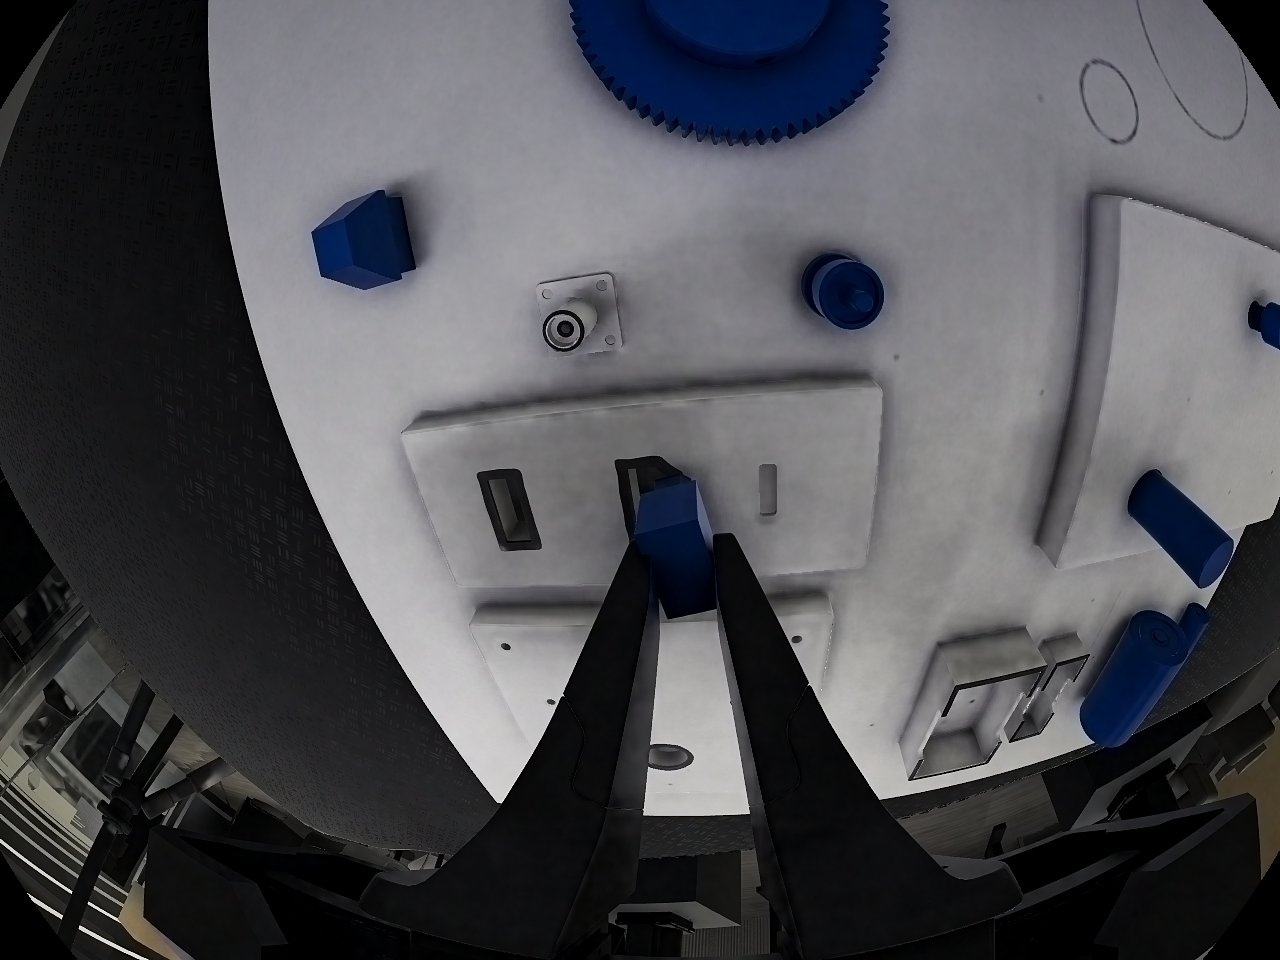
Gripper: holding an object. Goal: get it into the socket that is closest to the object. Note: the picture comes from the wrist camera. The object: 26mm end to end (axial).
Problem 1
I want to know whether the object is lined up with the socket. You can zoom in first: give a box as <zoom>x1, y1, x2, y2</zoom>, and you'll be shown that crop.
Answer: <zoom>590, 390, 810, 610</zoom>
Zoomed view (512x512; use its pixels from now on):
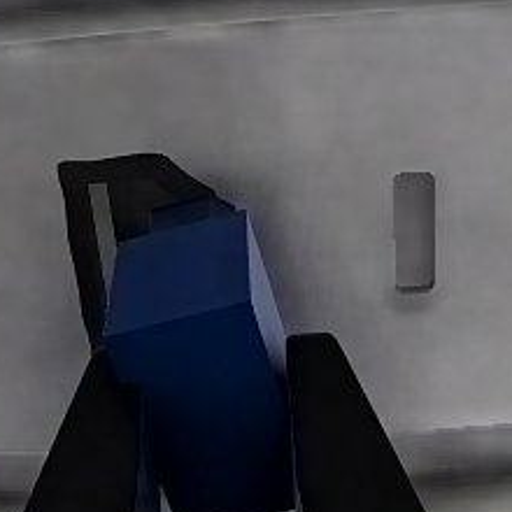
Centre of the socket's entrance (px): (147, 259)
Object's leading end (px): (214, 270)
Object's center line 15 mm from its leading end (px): (214, 350)
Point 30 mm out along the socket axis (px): (120, 451)
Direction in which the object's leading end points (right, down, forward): [0.07, -0.43, 0.90]
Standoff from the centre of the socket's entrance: 2.5 mm
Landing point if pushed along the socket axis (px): (215, 257)

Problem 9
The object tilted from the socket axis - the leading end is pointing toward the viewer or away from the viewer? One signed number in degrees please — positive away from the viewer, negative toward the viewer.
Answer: +4

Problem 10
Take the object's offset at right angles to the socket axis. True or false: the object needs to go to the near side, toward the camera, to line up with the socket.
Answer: False

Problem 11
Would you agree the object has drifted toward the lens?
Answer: Yes

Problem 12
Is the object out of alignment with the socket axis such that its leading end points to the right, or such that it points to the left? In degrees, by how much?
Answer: Left, 1°
